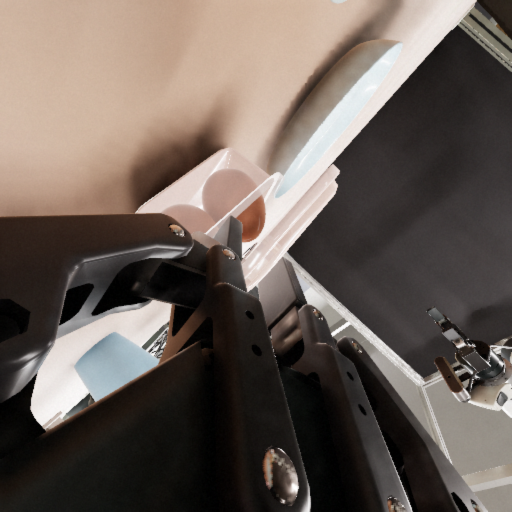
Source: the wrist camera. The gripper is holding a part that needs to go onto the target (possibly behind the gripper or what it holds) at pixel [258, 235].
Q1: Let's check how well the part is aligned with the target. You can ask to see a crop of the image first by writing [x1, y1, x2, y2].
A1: [190, 110, 440, 360]
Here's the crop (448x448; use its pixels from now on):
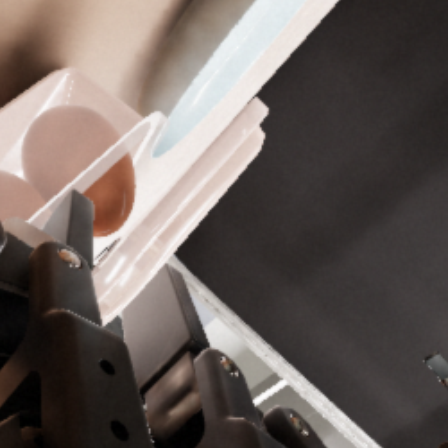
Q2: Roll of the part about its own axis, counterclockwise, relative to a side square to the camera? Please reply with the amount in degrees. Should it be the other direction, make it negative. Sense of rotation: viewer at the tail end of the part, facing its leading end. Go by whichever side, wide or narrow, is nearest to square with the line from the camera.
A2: -31
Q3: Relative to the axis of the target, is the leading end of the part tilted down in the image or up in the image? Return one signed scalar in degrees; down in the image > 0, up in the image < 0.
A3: 1
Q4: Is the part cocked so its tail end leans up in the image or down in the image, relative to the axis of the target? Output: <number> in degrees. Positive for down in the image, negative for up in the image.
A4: -1
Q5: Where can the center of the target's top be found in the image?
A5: (121, 224)
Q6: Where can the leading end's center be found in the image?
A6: (134, 236)
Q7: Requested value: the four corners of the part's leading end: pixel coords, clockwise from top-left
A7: (278, 72), (159, 215), (25, 360), (73, 286)
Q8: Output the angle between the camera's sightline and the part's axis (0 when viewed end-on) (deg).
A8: 88 deg
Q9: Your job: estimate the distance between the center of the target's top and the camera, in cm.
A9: 17.0 cm
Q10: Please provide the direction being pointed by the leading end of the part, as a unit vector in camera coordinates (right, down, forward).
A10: [-0.74, -0.67, 0.03]
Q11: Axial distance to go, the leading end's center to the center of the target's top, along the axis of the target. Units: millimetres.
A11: 6.5 mm
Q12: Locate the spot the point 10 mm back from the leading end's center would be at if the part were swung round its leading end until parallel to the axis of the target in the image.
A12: (153, 254)
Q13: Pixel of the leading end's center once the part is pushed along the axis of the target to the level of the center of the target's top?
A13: (121, 224)
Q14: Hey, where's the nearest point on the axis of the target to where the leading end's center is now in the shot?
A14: (134, 236)
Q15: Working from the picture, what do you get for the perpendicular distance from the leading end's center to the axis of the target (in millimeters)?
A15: 3.0 mm
